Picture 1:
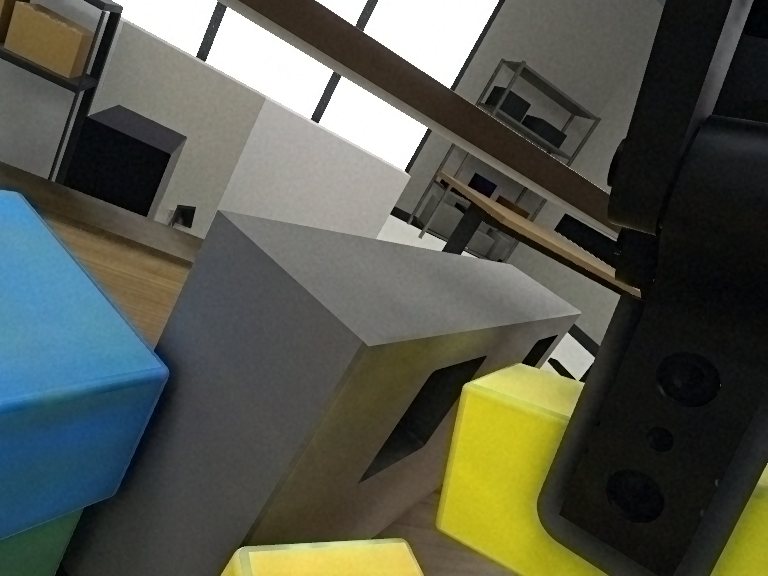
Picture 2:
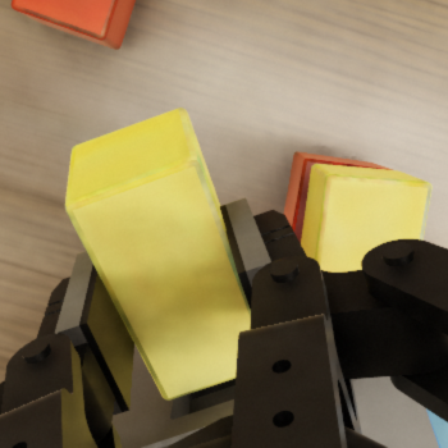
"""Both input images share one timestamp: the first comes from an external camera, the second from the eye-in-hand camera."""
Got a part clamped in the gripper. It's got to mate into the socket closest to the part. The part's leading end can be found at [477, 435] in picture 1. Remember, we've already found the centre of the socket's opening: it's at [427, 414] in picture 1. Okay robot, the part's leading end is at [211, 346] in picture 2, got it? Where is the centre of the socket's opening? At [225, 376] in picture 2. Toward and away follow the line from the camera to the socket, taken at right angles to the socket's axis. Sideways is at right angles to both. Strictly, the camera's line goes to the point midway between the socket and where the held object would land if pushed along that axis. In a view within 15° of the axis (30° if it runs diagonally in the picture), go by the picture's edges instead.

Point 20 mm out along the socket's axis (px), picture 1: [499, 481]
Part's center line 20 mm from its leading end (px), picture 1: [575, 476]
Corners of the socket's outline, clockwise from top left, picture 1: [432, 371], [488, 354], [423, 446], [356, 485]
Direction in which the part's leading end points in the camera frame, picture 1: [-0.81, -0.21, 0.55]
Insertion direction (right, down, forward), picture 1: [-0.70, -0.57, 0.44]
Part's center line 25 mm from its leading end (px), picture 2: [181, 276]
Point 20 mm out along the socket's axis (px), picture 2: [199, 312]
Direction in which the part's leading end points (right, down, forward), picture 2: [0.30, 0.80, 0.52]
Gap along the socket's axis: 11.2 mm
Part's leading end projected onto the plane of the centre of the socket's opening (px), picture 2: [226, 383]
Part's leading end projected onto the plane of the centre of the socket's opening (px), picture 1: [437, 399]
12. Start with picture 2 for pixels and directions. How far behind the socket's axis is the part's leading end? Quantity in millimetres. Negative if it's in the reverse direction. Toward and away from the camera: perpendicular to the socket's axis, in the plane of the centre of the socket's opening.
-4.4
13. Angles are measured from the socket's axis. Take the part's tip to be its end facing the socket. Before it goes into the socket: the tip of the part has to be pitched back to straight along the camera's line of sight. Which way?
Toward the lens
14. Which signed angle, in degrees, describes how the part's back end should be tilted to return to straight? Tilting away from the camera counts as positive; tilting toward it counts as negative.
+22°
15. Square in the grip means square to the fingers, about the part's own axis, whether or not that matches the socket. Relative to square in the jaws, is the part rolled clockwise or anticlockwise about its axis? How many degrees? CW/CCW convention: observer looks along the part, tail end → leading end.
1° anticlockwise
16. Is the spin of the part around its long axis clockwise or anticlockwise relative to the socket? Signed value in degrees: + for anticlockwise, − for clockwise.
2
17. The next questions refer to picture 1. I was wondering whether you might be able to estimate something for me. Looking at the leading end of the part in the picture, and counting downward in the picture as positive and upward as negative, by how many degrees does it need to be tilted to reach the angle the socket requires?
-19°
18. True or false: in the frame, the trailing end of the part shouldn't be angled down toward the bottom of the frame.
False
